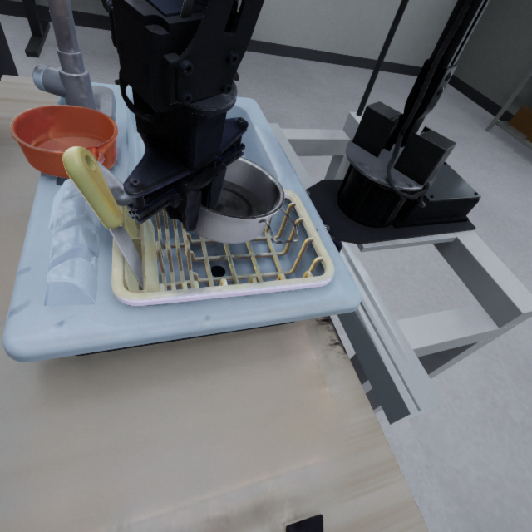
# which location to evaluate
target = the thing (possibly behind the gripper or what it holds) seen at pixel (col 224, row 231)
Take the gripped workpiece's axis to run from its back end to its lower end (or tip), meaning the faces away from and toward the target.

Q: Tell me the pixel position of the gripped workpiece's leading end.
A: (221, 213)
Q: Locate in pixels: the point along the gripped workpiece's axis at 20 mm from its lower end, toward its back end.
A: (226, 195)
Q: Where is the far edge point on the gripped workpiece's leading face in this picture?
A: (225, 188)
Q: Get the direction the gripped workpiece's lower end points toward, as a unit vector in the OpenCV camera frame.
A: [-0.30, 0.67, 0.68]
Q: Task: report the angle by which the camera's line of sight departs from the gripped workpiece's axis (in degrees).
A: 53.2°
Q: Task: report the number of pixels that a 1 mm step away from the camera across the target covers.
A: 0.8
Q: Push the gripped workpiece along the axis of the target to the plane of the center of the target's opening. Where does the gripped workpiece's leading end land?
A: (220, 221)
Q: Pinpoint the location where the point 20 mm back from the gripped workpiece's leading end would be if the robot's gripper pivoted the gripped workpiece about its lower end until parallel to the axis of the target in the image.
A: (223, 195)
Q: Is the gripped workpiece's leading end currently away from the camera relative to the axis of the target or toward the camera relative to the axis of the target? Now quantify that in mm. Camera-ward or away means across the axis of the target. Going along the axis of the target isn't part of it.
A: Away, 12.5 mm
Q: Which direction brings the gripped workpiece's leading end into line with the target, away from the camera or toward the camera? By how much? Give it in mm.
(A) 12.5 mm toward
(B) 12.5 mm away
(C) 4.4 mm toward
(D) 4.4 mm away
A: A
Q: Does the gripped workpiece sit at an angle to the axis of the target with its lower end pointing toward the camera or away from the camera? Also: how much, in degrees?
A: Toward, 3.6°
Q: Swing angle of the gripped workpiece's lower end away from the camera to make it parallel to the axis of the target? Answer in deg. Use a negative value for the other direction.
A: 3.6
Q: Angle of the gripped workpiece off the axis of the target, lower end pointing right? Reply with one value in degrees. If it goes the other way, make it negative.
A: -5.5
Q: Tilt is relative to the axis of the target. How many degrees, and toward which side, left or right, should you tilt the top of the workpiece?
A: 5.5 degrees, left
